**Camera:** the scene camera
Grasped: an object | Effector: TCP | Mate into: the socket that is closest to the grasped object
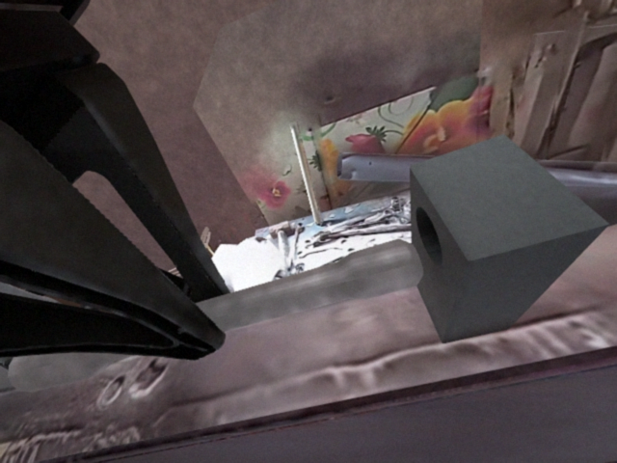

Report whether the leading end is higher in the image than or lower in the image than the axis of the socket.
Lower
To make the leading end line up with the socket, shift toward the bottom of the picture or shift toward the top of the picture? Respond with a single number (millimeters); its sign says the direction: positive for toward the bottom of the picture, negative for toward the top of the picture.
-5.6
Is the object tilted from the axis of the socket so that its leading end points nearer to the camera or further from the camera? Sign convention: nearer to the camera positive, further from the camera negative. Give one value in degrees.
0.1
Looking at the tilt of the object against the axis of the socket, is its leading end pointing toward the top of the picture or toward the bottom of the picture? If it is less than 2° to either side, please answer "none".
none
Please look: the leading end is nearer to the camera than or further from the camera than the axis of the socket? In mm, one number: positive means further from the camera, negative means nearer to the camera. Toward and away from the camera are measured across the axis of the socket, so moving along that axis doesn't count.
3.5
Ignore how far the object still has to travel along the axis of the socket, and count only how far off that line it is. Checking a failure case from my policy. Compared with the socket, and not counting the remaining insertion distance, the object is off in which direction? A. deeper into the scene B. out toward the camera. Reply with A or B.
A
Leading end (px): [416, 259]
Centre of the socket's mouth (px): [428, 236]
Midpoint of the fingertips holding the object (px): [215, 325]
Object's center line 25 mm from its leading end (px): [336, 281]
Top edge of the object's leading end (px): [409, 239]
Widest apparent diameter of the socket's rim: 62 px
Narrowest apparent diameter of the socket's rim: 16 px
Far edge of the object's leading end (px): [412, 259]
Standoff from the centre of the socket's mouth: 4.4 mm
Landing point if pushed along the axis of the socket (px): [431, 255]
